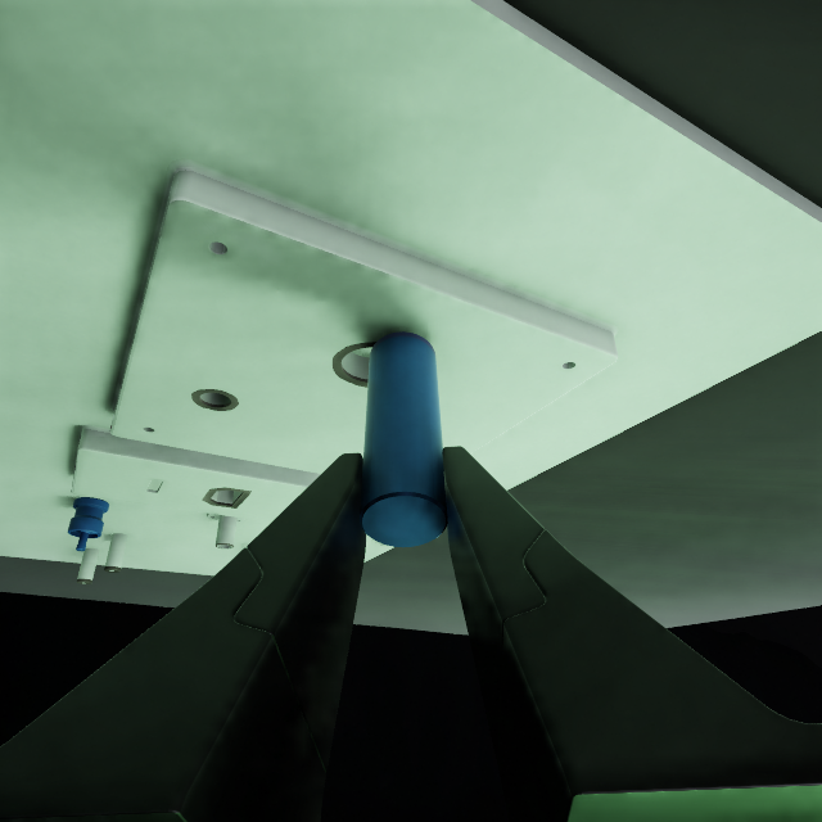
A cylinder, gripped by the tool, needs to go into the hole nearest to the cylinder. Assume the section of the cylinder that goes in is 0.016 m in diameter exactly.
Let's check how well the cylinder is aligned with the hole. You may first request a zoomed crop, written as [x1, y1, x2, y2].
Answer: [130, 190, 600, 660]
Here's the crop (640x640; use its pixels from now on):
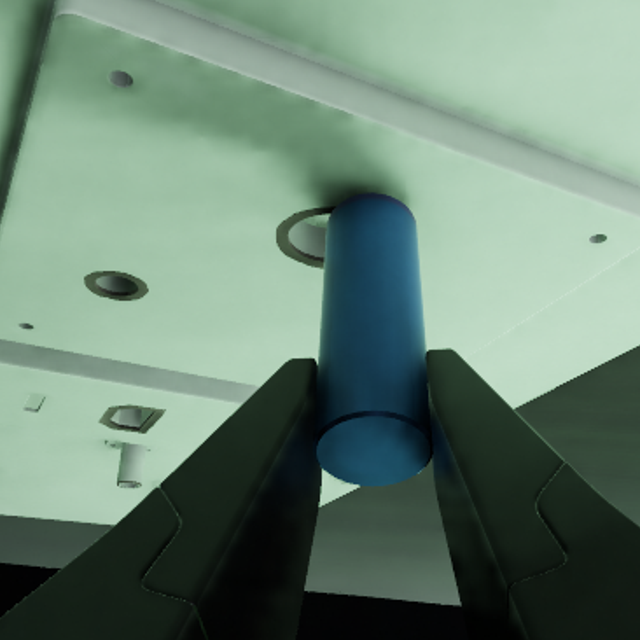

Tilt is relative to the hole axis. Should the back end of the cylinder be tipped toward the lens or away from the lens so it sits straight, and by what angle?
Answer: Away from the lens, 20°

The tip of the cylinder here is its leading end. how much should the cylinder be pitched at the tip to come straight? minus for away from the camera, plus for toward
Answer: +20°

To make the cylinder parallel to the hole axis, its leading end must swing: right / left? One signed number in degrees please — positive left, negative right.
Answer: 1

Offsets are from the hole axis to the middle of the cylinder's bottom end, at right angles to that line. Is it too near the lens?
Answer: Yes

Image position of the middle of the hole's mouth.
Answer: [333, 239]

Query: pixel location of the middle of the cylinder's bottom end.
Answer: [371, 228]

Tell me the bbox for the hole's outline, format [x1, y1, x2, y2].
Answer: [287, 214, 378, 262]

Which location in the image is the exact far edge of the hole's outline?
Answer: [333, 262]

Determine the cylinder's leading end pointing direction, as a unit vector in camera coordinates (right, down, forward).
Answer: [-0.02, -0.67, 0.74]

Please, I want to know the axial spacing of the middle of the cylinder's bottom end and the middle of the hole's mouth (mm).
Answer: 4

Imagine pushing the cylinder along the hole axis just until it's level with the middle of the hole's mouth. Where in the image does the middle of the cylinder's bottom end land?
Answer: [371, 210]

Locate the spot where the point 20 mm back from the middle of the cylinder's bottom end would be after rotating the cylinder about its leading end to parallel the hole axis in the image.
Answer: [372, 330]
